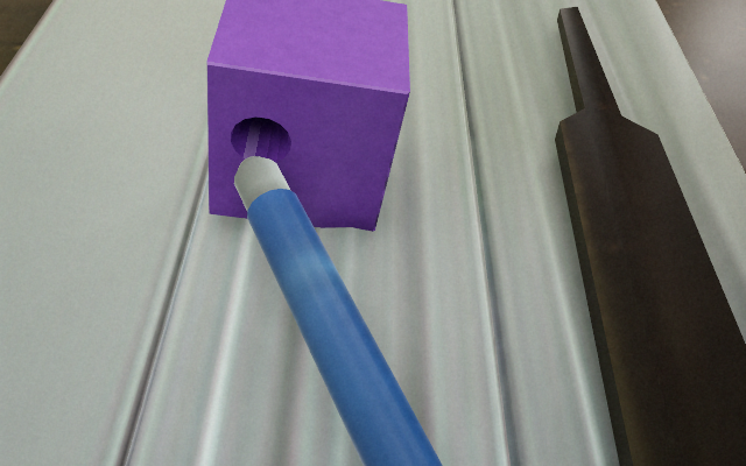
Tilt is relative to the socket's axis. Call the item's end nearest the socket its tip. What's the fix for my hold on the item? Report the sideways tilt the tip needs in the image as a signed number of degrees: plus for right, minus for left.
26°
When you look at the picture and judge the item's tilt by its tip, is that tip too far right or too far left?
The tip is too far left.
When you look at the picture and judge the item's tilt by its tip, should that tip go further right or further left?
The tip should go further right.
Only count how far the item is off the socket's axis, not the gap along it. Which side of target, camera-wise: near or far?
Near.
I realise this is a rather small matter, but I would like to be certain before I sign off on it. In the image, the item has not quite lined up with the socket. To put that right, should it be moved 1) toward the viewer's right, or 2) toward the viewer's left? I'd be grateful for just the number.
1
